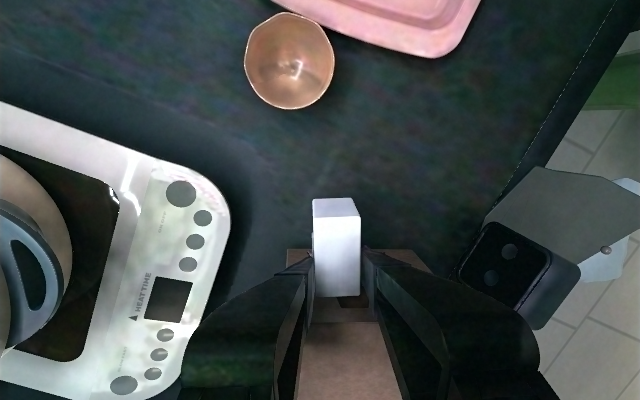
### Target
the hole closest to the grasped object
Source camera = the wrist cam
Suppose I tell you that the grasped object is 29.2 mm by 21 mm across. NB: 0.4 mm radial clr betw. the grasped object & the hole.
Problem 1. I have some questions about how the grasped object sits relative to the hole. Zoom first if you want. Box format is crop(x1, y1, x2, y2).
crop(240, 210, 390, 360)
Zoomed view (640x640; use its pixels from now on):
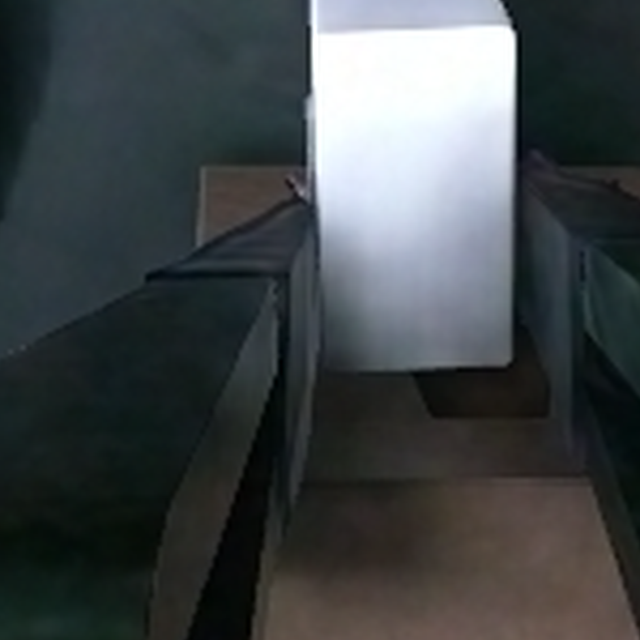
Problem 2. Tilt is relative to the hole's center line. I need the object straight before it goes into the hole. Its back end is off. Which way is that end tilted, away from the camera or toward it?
Toward the camera.
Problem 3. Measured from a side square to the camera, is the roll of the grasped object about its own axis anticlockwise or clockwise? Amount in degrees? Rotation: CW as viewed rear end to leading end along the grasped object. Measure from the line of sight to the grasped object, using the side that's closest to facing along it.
4 degrees anticlockwise
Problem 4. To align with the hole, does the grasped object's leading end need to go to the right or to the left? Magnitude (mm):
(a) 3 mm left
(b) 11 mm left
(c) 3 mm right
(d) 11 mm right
d
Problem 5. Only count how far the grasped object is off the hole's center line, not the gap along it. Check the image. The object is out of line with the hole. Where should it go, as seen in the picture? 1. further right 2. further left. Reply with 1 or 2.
1
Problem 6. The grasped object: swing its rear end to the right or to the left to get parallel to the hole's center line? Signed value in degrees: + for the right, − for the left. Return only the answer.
3
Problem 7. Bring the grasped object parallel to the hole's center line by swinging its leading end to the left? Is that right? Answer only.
Yes
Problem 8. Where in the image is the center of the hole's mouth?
[500, 343]
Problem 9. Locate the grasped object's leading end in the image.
[407, 299]
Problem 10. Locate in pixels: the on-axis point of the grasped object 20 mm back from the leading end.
[405, 133]
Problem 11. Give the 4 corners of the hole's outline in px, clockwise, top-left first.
[390, 281], [564, 281], [632, 417], [422, 419]
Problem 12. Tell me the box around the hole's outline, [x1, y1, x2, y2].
[390, 281, 632, 419]
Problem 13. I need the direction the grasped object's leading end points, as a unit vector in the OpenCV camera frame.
[0.03, 0.96, 0.28]
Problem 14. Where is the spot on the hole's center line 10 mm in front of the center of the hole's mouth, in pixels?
[506, 262]
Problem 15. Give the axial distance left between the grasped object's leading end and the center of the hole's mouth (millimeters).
5
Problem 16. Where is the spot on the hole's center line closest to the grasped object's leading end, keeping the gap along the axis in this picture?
[503, 301]
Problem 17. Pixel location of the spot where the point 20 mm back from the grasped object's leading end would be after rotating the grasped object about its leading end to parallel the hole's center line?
[417, 130]
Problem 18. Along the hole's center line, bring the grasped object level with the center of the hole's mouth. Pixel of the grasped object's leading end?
[405, 341]
